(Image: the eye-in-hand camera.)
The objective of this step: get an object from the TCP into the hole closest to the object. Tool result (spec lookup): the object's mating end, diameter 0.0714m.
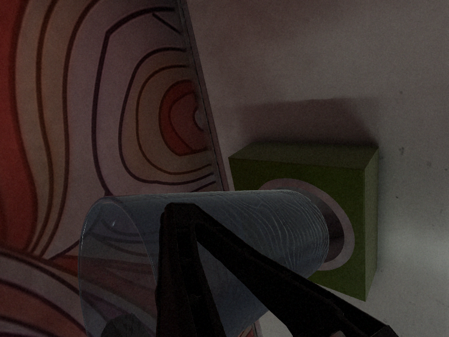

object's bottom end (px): [287, 232]
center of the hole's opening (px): [297, 226]
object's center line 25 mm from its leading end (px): [269, 238]
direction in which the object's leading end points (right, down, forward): [0.69, -0.02, 0.72]
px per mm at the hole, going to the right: 1.3
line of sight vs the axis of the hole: 45°
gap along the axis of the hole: 14.0 mm
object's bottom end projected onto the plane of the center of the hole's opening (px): [295, 222]
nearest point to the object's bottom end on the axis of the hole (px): [289, 235]

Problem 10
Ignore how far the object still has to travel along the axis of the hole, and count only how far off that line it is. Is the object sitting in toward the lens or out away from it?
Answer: in

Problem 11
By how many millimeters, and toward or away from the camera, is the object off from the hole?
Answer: 2.0 mm toward the camera.

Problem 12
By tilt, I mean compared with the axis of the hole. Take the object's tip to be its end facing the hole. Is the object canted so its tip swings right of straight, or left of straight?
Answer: Right

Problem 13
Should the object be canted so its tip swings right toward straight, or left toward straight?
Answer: Left

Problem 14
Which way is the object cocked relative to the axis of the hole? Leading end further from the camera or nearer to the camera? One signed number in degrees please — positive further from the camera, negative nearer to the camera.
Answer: 17

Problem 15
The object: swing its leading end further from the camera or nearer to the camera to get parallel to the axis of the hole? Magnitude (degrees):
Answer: nearer, 17°
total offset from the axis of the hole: 3.6 mm
